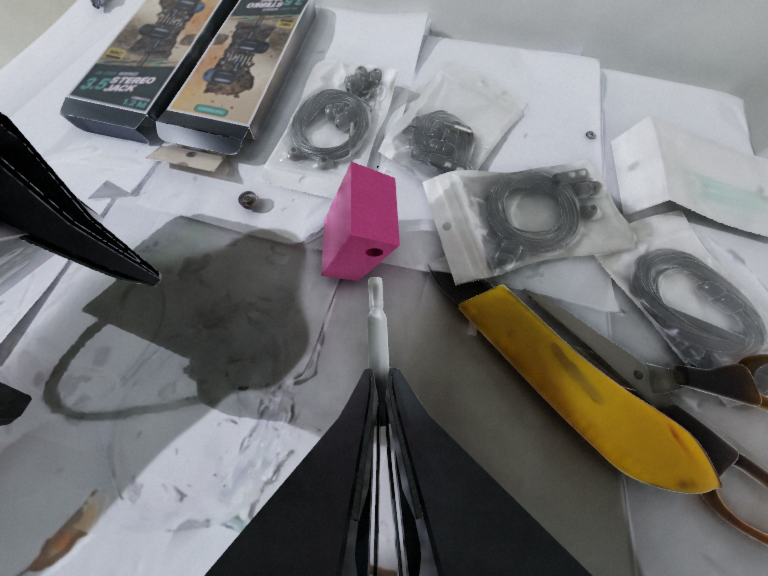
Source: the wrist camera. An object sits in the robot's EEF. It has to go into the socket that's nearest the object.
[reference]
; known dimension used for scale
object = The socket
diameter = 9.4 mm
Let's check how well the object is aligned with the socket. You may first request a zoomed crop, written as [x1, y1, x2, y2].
[270, 220, 440, 390]
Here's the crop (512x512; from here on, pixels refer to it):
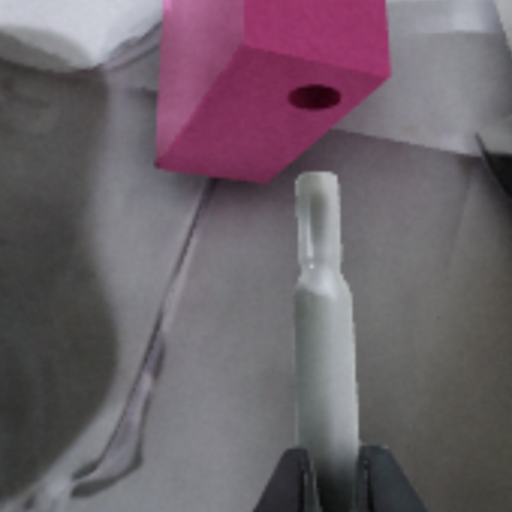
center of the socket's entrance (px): [314, 98]
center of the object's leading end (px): [316, 176]
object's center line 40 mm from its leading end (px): [328, 454]
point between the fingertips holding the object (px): [331, 488]
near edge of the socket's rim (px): [313, 85]
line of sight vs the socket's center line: 63 deg
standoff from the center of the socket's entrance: 17.8 mm
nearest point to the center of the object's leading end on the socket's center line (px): [317, 196]
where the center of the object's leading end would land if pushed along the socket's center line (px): [313, 71]

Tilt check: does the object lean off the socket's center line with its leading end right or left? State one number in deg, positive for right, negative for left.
-1

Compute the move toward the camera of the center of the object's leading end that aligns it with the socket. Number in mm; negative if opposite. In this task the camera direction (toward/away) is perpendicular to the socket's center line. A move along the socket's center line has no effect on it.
-9.4

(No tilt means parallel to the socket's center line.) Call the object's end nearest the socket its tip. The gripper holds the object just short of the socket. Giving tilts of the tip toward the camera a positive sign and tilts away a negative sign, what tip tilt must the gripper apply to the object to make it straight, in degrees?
-4°
